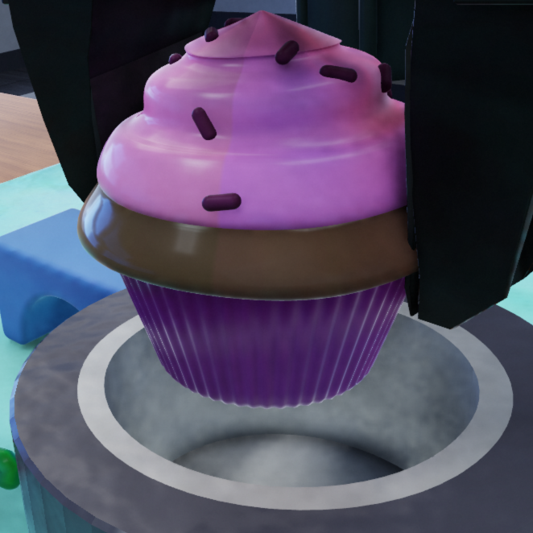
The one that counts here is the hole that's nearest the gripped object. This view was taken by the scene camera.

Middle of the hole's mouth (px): (281, 371)
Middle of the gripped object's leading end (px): (263, 357)
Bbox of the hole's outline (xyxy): [104, 293, 478, 486]
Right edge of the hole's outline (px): (475, 372)
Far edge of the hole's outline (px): (277, 292)
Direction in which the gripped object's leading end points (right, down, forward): [0.09, 0.93, 0.36]
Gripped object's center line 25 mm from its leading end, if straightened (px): (257, 200)
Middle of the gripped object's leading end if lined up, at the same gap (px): (281, 354)
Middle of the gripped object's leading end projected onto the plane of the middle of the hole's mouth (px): (263, 374)
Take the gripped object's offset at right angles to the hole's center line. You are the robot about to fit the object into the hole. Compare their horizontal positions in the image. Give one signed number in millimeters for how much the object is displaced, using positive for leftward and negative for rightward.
+2.6 mm
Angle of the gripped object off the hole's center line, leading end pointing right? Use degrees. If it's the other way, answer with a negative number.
-1
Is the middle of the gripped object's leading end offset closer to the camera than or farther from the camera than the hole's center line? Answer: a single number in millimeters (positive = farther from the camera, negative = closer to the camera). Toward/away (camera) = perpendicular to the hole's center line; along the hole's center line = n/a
-0.8
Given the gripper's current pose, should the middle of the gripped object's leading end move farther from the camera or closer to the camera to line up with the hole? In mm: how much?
0.8 mm farther
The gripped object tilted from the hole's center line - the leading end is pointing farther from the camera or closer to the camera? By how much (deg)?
1° closer
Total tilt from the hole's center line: 2°
